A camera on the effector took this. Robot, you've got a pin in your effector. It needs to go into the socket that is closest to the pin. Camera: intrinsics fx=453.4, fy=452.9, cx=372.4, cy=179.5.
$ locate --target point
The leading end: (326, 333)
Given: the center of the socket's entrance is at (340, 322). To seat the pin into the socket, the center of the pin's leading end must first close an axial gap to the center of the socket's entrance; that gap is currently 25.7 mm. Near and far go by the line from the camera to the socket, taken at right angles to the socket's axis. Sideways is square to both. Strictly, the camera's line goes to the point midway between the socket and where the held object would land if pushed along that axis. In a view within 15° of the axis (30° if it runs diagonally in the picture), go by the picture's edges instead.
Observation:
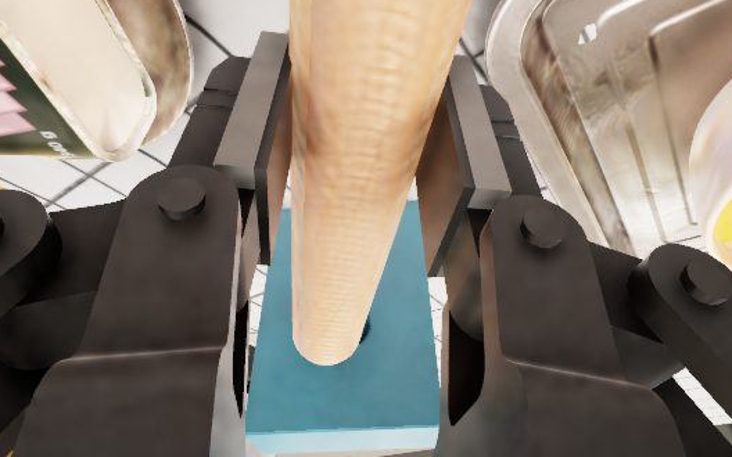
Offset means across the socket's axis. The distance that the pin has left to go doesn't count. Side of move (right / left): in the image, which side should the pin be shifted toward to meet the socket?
Right

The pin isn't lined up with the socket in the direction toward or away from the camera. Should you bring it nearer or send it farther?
Farther

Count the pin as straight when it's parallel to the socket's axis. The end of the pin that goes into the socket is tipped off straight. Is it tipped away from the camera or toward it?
away

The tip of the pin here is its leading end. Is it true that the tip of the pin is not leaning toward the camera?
Yes

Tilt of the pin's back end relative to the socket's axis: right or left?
right

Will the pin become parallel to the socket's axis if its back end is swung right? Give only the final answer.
no

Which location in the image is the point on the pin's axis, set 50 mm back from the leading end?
(337, 272)

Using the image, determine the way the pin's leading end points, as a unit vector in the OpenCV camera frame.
[-0.14, 0.63, 0.77]

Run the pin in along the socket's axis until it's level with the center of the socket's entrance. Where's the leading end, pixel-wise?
(336, 357)

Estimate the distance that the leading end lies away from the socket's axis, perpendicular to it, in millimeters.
15.6 mm
